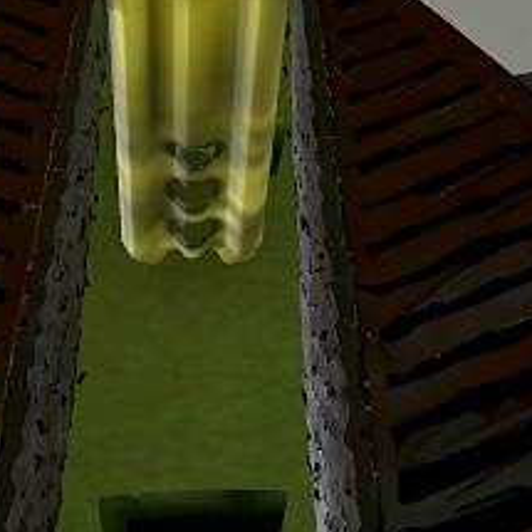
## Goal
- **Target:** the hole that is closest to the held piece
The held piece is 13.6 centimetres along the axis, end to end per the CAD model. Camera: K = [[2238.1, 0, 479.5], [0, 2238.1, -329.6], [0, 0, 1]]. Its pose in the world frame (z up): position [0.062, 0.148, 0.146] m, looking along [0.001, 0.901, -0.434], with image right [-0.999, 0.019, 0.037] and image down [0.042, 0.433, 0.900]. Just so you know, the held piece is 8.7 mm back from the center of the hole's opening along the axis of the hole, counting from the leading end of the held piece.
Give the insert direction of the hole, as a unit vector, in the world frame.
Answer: [0.05, 1.00, 0.00]
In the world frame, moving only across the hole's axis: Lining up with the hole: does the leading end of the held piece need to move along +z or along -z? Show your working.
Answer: Move right ≈ -0.6 mm, along [-1.00, 0.05, 0.04]
Move toward the bottom of the picture ≈ -12.5 mm, along [0.04, 0.00, 1.00]
z: -0.6 × 0.04 + -12.5 × 1.0 = -12.5 mm
Final answer: -z
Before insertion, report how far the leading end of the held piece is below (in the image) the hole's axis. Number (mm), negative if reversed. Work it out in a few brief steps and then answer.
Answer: Leading end at (192, 254), hole at (199, 149)
Gap along the axis ≈ 8.7 mm
Pushed straight in, it lands at (199, 271)
Its miss has a component of 122.4 px toward the bottom of the picture
Scale that way ≈ 9.77 px/mm
Offset = 122.4 / 9.77 = 12.5 mm
Final answer: 12.5
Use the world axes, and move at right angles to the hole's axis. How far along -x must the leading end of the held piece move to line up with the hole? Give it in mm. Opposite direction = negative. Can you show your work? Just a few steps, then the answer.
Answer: Move right ≈ -0.6 mm, along [-1.00, 0.05, 0.04]
Move toward the bottom of the picture ≈ -12.5 mm, along [0.04, 0.00, 1.00]
x: -0.6 × -1.0 + -12.5 × 0.04 = 0.1 mm
Final answer: -0.1
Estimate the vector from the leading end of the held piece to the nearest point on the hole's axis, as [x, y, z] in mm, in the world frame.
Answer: [0.2, 0.0, -12.5]
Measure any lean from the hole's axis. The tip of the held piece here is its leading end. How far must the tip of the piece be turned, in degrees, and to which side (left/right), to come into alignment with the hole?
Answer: 5 degrees, right
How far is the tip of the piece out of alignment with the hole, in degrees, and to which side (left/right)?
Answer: 5 degrees, left
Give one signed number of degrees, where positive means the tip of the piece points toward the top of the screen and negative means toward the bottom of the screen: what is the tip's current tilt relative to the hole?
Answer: -6
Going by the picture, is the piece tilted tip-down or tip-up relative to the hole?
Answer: tip-down
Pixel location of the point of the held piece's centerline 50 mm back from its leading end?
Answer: (196, 62)
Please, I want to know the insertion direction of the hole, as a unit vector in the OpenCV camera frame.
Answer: [-0.03, 0.43, 0.90]
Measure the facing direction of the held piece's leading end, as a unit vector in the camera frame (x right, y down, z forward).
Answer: [-0.12, 0.53, 0.84]
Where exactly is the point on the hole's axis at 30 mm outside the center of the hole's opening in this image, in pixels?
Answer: (173, 70)
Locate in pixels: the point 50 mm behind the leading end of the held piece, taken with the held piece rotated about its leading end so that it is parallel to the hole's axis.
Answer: (138, 126)
